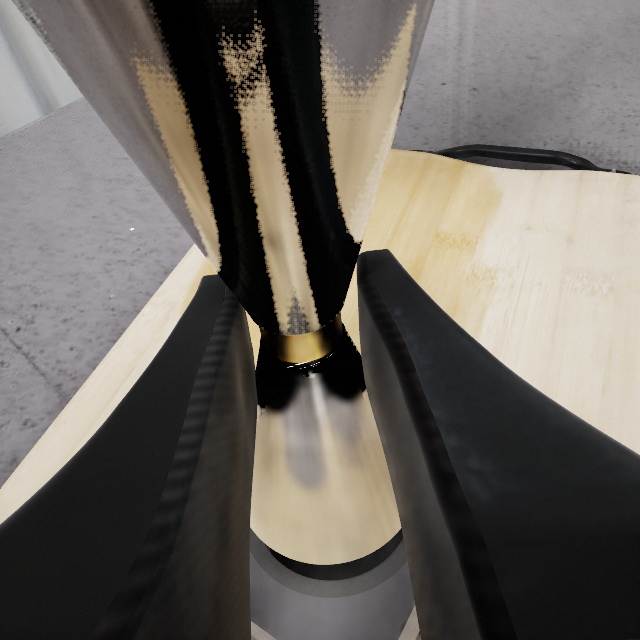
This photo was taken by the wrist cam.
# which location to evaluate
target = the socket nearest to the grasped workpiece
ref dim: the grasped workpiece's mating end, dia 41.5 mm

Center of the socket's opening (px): (332, 497)
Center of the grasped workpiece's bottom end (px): (327, 473)
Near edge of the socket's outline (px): (351, 577)
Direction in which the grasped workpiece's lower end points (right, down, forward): [0.10, 0.69, 0.72]
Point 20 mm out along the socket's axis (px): (323, 461)
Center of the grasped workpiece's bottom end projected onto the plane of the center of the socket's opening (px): (338, 518)
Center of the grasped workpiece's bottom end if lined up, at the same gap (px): (320, 450)
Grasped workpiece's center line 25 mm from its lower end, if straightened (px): (313, 413)

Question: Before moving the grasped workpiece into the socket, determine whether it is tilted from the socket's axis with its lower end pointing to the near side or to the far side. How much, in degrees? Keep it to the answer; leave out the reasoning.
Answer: 1° to the near side

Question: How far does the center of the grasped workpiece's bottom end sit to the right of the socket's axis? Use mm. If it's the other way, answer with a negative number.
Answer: +0.2

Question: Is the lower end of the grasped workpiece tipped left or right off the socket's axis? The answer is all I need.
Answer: Left

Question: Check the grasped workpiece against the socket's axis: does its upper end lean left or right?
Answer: Right

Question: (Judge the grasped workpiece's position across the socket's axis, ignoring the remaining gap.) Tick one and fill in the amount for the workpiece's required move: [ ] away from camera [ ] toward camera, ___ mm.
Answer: Away from camera, 6.2 mm
